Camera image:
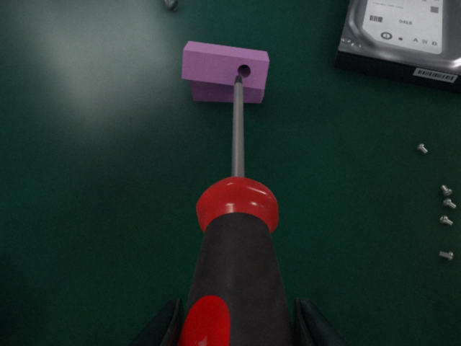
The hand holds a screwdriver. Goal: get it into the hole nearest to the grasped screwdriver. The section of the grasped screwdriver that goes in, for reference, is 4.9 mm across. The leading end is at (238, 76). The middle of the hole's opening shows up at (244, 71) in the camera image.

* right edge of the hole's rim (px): (250, 71)
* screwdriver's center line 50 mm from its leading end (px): (237, 119)
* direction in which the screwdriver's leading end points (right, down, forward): [0.03, -0.62, 0.79]
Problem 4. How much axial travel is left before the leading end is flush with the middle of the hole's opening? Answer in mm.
Unclear from nearly end-on: roughly 4 to 28 mm. A look from the side would help.
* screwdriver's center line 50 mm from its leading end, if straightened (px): (237, 106)
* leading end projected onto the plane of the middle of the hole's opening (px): (238, 66)
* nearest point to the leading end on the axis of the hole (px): (244, 80)
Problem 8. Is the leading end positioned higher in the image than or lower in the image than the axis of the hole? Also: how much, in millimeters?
higher, 2.7 mm
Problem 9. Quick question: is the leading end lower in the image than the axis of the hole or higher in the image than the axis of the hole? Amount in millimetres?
higher, 2.7 mm
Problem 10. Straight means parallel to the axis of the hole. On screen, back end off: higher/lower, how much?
Lower, 7°
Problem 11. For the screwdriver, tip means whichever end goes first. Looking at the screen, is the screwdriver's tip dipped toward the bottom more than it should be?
No
